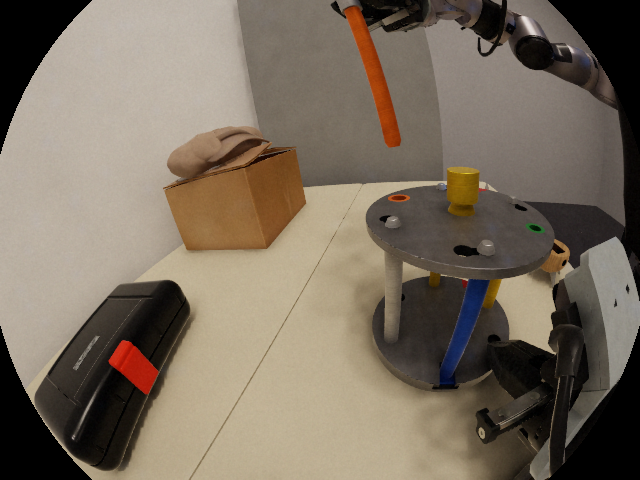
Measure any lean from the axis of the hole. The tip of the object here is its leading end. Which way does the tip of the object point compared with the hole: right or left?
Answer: Right
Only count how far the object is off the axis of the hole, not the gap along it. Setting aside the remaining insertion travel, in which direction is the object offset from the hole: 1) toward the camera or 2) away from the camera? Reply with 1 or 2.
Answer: 1
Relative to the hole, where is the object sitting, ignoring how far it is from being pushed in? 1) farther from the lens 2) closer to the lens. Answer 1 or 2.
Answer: 2
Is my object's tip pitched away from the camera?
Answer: No.
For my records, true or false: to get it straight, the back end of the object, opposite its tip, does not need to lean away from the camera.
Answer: True
